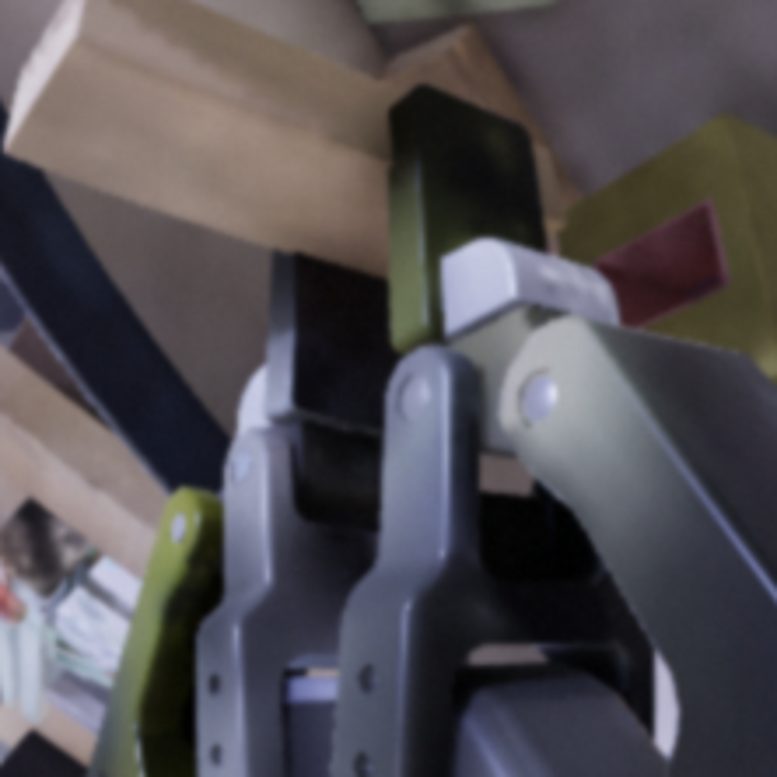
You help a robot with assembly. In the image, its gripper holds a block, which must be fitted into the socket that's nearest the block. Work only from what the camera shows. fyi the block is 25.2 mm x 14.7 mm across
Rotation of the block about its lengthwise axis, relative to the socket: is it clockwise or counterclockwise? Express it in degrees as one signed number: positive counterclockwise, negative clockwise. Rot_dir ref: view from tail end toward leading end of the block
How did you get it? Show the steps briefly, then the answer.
Across its leading end, its midline runs from (498, 191) to (512, 267)
Matched to the socket, that would run from (501, 188) to (508, 270)
So it's rolled about 8° counterclockwise
Answer: 8
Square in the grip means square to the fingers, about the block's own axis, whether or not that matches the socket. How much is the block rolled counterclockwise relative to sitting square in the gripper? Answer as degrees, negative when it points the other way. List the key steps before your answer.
Across its leading end, its midline runs from (498, 191) to (512, 267)
Square in the fingers, that would run from (500, 188) to (509, 269)
So it's rolled about 6° counterclockwise
Answer: 6
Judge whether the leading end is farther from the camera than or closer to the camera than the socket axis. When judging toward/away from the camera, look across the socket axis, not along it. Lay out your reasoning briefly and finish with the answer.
Leading end at (505, 228), socket at (657, 273)
Gap along the axis ≈ 31.7 mm
Pushed straight in, it lands at (637, 269)
Its miss has a component of 20.2 px farther from the camera
Scale that way ≈ 4.14 px/mm
Offset = 20.2 / 4.14 = 4.9 mm
Answer: farther
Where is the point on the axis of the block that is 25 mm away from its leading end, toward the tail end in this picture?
(374, 183)
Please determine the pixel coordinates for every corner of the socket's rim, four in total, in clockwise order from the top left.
(597, 262), (707, 203), (724, 284), (608, 339)
